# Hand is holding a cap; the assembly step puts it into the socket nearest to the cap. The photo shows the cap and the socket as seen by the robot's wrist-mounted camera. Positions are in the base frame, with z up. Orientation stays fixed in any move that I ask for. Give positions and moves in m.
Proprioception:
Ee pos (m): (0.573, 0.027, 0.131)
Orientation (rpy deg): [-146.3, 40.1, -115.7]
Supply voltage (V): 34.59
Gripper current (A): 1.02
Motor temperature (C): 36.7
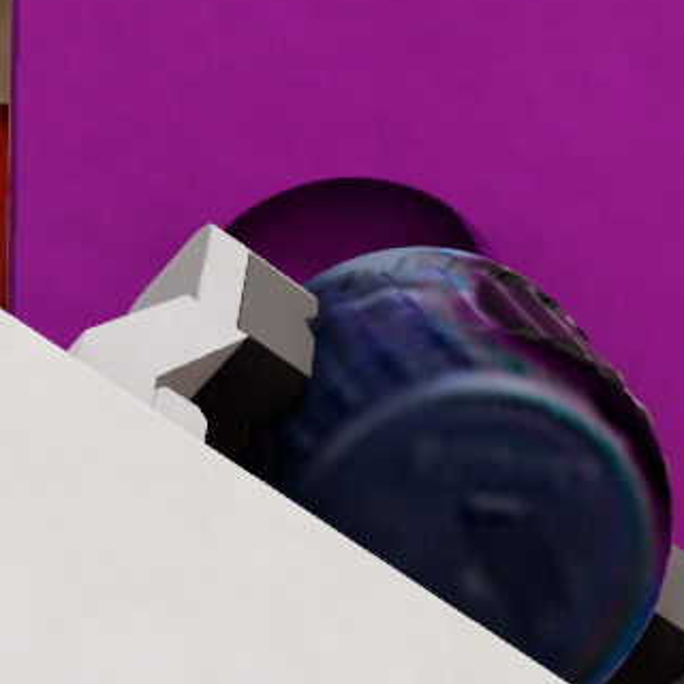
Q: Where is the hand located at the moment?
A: (0.573, 0.027, 0.131)
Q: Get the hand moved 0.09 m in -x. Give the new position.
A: (0.483, 0.027, 0.131)
